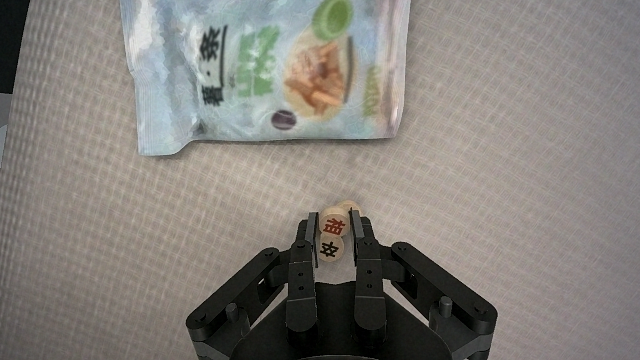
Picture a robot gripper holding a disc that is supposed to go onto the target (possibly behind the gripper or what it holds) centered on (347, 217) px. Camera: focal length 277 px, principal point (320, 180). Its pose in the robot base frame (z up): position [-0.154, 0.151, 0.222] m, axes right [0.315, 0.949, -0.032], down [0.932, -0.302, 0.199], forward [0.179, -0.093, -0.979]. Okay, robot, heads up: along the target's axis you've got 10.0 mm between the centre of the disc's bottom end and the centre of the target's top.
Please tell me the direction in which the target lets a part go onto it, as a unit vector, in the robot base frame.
[0.00, 0.00, -1.00]
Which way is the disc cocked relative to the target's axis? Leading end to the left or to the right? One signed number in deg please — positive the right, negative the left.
2
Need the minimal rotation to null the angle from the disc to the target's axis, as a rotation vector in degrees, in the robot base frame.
[-6, -18, 0]
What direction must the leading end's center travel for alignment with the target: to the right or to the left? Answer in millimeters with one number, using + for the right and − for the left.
10.4
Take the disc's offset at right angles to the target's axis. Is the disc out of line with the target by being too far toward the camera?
Yes
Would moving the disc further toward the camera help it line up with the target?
No
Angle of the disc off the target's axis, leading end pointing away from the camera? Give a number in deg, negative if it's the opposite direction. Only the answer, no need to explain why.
-19
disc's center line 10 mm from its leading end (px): (334, 225)
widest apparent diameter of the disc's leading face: 31 px
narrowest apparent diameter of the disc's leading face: 24 px
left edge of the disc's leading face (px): (319, 218)
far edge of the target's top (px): (349, 230)
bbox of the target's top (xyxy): [333, 203, 362, 230]
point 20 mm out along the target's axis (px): (349, 226)
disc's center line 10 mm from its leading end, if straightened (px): (334, 221)
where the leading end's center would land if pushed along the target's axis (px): (334, 213)
